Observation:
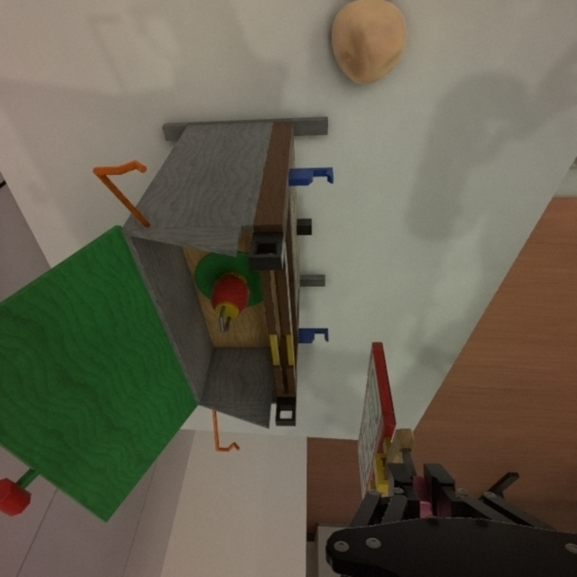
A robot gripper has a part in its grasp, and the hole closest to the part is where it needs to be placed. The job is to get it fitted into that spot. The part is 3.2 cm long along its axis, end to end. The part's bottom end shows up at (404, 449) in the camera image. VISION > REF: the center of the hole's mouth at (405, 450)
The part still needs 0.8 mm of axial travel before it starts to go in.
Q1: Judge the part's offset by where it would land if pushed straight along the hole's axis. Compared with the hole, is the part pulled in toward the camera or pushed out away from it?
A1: Pulled in
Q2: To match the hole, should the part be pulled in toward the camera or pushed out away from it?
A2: Pushed out
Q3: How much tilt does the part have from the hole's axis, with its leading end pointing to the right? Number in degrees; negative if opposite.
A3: -3.6
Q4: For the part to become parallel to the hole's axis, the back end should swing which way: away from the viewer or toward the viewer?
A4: Away
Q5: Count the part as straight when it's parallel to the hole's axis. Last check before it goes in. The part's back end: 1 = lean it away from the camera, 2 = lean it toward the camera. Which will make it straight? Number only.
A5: 1
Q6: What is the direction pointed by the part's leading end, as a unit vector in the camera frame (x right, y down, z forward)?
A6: [0.05, -0.50, 0.86]
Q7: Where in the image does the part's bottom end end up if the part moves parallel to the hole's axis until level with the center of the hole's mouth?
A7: (404, 447)
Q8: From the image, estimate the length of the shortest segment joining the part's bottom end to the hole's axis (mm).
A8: 4 mm
